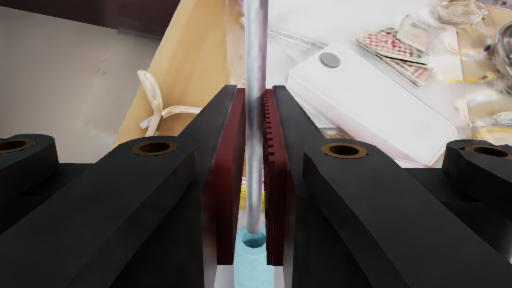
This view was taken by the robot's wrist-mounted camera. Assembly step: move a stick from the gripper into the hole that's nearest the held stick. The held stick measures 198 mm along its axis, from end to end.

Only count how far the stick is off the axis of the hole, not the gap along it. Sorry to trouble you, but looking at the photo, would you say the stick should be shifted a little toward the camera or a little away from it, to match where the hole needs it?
toward
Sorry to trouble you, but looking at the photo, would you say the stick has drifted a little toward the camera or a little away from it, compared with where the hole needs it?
away
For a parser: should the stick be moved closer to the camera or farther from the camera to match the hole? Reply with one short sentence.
It should be moved closer to the camera.
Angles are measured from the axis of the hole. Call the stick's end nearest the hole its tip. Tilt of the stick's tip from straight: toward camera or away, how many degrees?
Away, 8.4°
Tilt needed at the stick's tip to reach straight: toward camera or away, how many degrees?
Toward, 8.4°
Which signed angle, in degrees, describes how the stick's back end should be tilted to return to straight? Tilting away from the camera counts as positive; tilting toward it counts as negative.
+8.4°
